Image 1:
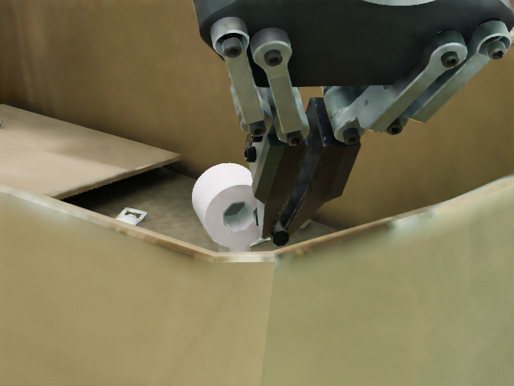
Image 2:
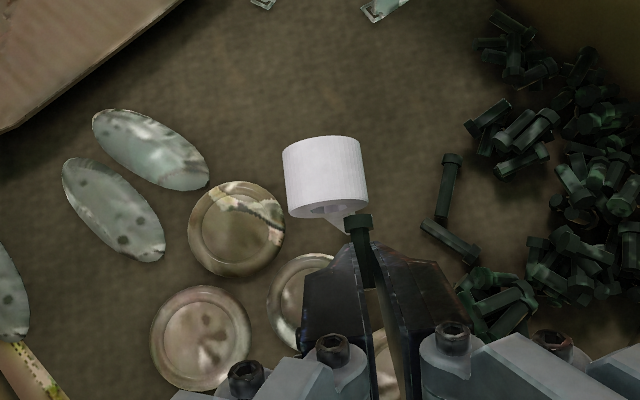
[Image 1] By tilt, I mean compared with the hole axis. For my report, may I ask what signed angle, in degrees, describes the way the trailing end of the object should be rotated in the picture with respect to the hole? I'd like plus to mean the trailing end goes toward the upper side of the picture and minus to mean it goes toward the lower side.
-2.0°
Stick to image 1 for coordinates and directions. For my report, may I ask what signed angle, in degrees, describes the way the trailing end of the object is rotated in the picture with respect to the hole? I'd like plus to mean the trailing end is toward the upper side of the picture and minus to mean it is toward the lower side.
+2.0°
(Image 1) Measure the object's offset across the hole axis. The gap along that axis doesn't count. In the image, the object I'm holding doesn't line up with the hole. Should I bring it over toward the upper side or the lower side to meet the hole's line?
lower
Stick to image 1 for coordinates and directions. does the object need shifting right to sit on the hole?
no
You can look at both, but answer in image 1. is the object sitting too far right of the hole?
yes
